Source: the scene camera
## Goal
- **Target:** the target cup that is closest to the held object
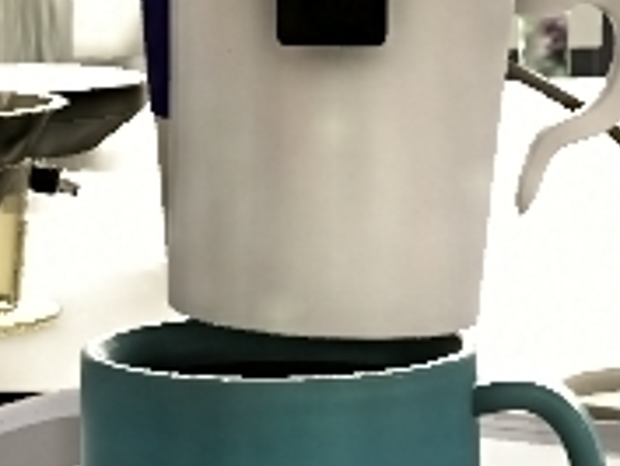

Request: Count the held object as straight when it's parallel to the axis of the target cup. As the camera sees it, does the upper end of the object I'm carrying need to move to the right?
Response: No
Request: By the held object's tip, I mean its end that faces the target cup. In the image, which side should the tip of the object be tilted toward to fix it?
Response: Right
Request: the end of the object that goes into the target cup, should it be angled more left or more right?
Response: right
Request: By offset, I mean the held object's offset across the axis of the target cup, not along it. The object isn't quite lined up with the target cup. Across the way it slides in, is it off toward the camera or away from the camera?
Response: away
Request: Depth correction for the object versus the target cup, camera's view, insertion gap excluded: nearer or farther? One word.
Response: nearer
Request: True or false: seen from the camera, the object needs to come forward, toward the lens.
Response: True
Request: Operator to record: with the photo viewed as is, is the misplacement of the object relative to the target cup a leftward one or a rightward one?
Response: Rightward
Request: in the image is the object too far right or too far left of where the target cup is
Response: too far right
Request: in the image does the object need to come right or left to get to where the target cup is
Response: left
